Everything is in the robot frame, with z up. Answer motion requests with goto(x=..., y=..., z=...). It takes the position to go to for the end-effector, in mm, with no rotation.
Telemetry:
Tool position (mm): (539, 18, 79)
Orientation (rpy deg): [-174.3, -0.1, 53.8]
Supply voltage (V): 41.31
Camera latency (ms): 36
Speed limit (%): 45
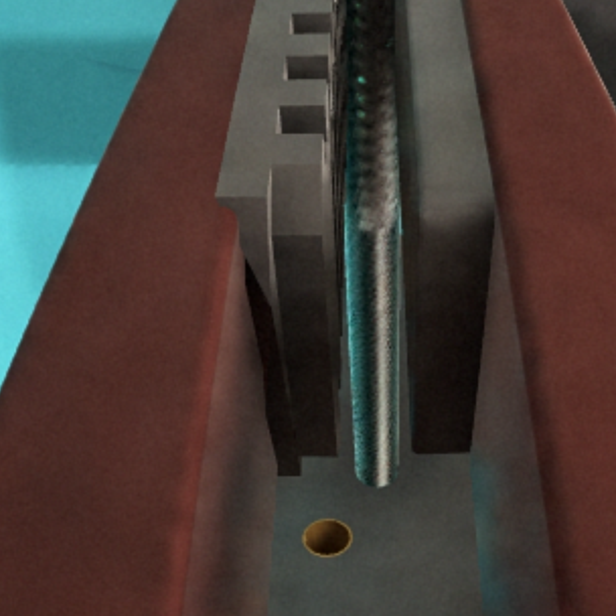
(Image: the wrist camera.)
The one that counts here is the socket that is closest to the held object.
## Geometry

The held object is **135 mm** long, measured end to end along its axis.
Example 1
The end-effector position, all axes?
(539, 18, 79)

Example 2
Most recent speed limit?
45%

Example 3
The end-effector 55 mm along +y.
goto(x=539, y=73, z=79)
